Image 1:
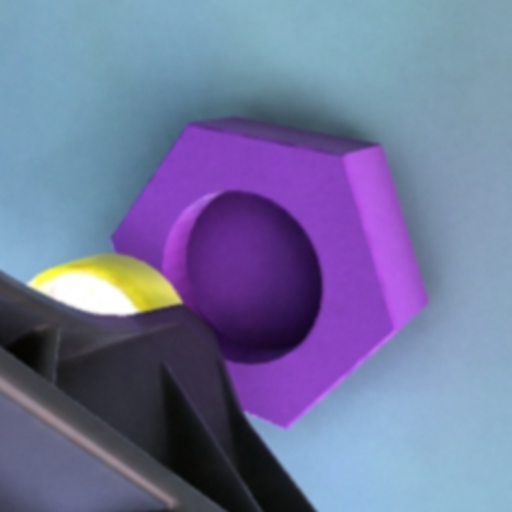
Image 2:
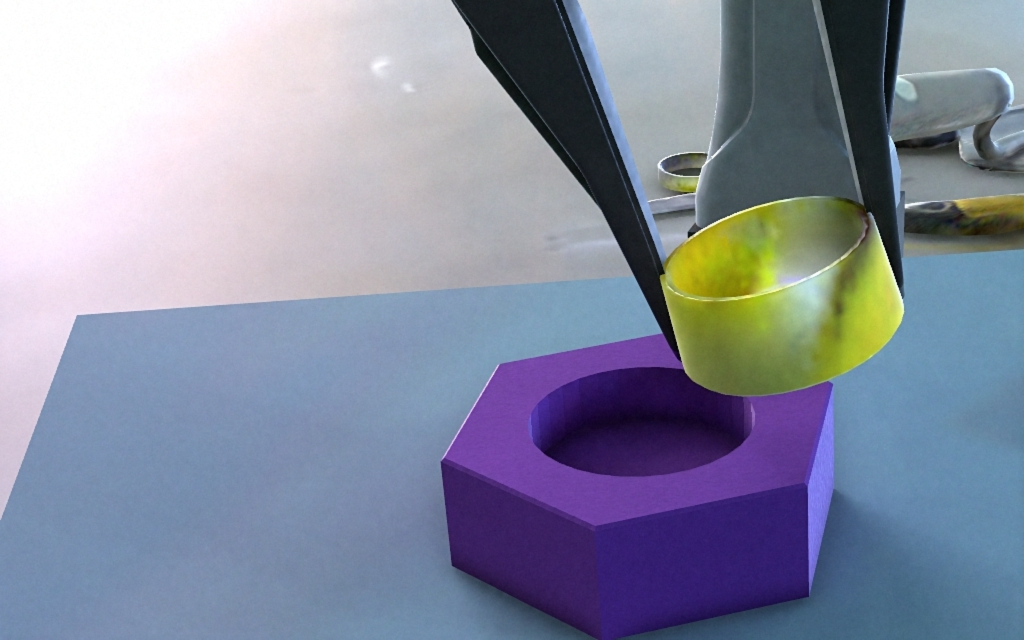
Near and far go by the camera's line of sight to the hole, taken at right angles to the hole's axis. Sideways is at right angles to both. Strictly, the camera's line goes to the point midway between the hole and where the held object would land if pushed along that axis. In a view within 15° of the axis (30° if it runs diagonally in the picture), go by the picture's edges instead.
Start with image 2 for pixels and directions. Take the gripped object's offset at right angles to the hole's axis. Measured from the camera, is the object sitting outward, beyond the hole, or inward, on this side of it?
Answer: Inward

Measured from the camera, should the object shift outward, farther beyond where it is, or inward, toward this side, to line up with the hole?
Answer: Outward

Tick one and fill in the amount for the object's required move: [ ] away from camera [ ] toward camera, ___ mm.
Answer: Away from camera, 1.2 mm

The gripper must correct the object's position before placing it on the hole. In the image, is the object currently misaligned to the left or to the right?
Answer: To the right

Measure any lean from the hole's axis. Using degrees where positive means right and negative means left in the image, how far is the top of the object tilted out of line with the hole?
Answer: -14°

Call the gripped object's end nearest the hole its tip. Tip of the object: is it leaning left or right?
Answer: Right.

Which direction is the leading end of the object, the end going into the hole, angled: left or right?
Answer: right
